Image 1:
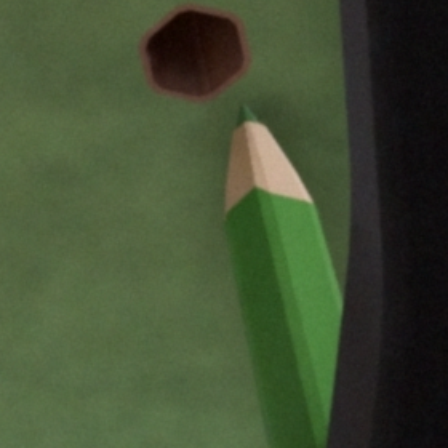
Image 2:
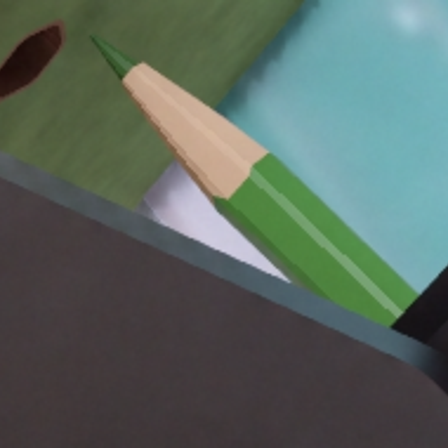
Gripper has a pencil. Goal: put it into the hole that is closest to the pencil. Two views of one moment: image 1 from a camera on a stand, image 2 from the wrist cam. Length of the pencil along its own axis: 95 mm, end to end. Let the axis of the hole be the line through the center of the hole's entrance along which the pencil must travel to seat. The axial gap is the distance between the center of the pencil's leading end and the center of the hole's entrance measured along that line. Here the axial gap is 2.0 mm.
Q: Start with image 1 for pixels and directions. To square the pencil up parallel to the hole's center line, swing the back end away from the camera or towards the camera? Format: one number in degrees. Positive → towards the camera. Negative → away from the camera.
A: -1.2

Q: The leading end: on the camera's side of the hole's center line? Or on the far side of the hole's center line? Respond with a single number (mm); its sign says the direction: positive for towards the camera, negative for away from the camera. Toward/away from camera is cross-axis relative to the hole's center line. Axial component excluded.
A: -5.4

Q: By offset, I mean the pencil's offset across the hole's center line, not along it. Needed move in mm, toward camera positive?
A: 5.4 mm

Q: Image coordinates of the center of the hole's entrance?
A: (194, 54)

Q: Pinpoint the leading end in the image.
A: (243, 106)

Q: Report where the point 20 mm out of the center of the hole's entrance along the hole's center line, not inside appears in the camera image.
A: (218, 175)

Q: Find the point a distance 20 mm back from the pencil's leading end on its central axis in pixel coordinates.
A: (272, 230)

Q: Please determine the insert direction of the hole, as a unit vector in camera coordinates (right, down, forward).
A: [0.07, -0.54, 0.84]

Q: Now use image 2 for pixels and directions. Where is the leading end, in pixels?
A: (92, 35)

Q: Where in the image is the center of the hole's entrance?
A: (27, 61)

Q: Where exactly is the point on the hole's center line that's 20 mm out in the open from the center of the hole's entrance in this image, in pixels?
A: (187, 209)

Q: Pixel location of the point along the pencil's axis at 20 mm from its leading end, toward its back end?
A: (245, 182)

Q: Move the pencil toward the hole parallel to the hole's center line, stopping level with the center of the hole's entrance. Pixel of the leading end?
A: (76, 20)

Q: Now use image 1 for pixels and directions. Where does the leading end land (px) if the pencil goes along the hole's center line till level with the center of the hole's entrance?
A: (240, 95)
